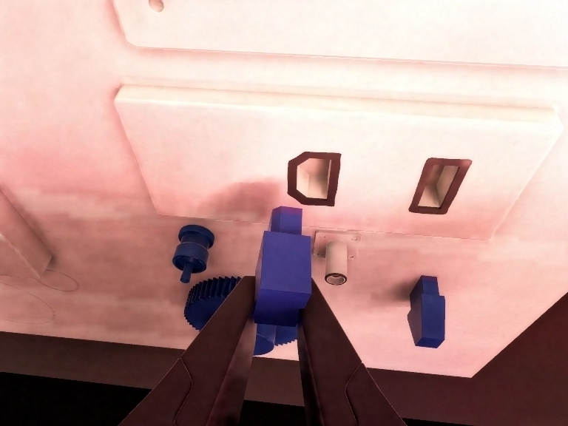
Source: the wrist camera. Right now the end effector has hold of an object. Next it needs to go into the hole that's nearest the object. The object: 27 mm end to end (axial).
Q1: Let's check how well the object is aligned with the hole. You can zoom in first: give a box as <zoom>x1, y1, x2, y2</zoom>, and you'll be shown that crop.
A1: <zoom>210, 130, 430, 350</zoom>
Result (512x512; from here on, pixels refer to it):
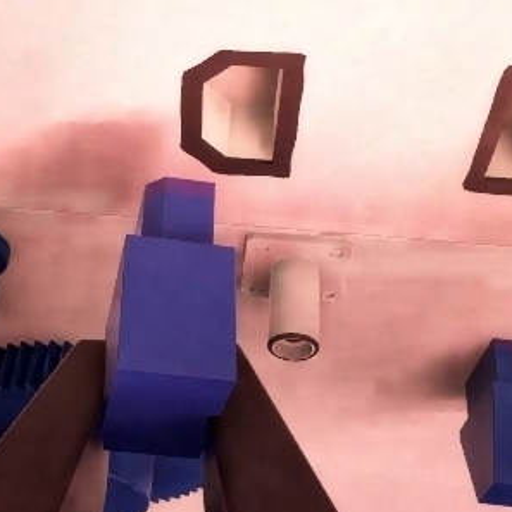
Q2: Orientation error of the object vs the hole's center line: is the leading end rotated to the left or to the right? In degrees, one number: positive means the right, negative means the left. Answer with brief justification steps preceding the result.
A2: Leading end at (170, 218)
20 mm back along its center line: (163, 363)
If it were straight, that would be at (152, 361)
The difference has a component of 11.7 px to the right
At about 8.94 px/mm, that's 11.7 / 8.94 = 1.3 mm
Its tail end leans asin(1.3 / 20) = 4° that way, so its leading end points to the left
=> -4
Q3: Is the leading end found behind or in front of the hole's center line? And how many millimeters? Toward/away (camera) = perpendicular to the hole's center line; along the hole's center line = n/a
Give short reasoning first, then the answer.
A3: Leading end at (170, 218), hole at (239, 117)
Gap along the axis ≈ 15.4 mm
Pushed straight in, it lands at (181, 127)
Its miss has a component of 16.4 px away from the viewer
Scale that way ≈ 5.12 px/mm
Offset = 16.4 / 5.12 = 3.2 mm
=> 3.2 mm behind
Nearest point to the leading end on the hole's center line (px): (232, 209)
